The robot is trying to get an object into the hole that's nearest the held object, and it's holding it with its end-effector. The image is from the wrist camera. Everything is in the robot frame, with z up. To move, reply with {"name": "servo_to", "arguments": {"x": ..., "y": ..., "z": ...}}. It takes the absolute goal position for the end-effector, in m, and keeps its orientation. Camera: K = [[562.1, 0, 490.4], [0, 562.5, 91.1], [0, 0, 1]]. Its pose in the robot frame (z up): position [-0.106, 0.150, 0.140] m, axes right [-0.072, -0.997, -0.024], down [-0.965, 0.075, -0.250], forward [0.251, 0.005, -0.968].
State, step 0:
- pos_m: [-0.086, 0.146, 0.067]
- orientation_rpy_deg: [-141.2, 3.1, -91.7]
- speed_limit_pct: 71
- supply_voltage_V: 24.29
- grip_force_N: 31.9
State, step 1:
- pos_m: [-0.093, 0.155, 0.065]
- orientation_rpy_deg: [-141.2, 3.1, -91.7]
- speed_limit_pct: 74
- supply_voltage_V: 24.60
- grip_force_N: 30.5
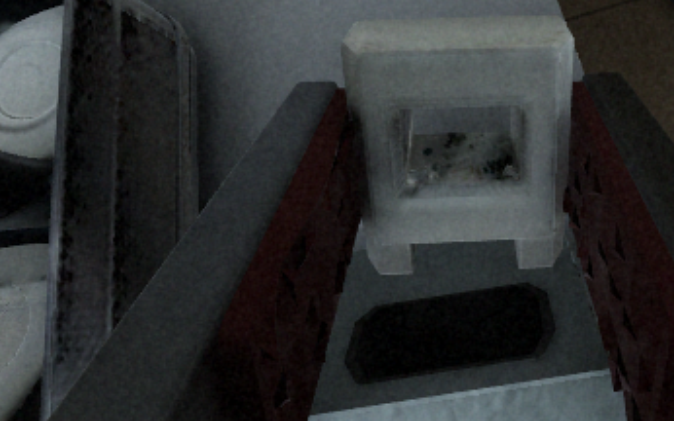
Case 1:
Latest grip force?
30.5 N

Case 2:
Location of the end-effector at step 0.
[-0.086, 0.146, 0.067]

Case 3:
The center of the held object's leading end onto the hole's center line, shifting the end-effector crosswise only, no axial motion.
{"name": "servo_to", "arguments": {"x": -0.093, "y": 0.159, "z": 0.064}}
